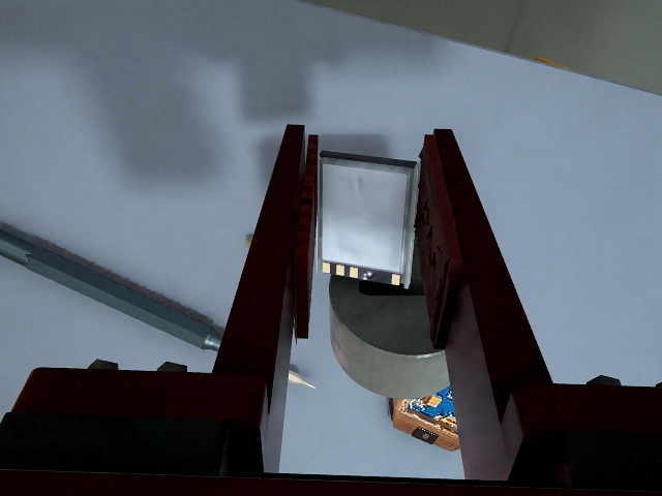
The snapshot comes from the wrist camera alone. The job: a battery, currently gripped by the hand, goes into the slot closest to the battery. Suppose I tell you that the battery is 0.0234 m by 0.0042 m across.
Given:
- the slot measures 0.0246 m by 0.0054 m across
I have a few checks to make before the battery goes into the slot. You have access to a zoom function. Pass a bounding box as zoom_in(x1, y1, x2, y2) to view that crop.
zoom_in(240, 90, 530, 380)
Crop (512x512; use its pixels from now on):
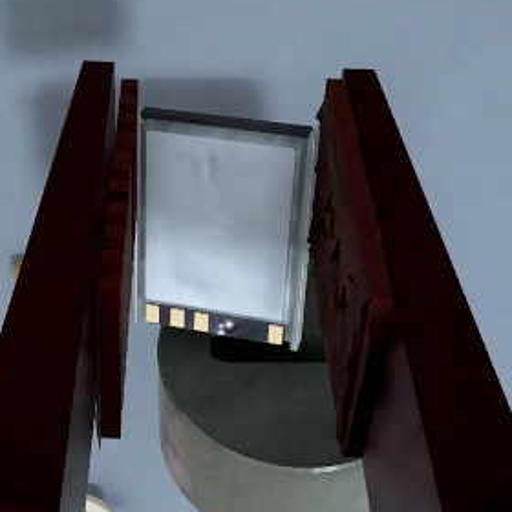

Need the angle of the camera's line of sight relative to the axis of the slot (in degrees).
36

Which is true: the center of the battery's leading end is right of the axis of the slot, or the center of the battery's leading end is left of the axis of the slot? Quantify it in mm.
11 mm left

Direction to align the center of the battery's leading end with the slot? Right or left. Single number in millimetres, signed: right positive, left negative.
11

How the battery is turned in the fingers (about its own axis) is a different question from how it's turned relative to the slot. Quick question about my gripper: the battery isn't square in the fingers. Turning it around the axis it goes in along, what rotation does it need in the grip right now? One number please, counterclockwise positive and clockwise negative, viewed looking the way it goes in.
16°

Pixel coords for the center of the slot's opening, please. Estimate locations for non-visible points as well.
(296, 347)

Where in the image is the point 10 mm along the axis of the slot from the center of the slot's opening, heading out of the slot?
(302, 304)

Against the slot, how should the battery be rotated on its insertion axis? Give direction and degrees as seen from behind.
Anticlockwise 17°

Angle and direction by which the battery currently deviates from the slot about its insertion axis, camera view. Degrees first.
17° clockwise

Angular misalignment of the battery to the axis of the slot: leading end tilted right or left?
Right

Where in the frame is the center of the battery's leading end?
(215, 332)

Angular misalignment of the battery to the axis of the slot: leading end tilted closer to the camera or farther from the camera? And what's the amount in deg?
22° closer

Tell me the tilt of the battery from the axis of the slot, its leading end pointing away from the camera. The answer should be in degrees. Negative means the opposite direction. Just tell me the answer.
-22

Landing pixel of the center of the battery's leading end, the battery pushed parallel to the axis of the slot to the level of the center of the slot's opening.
(213, 357)

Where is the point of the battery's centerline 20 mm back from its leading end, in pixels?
(221, 200)

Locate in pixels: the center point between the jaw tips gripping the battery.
(223, 146)

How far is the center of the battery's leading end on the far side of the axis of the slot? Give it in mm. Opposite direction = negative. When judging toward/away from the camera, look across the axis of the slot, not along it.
-3

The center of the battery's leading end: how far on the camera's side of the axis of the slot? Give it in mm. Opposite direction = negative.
3

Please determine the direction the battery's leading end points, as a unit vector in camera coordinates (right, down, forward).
[-0.01, 0.88, 0.48]
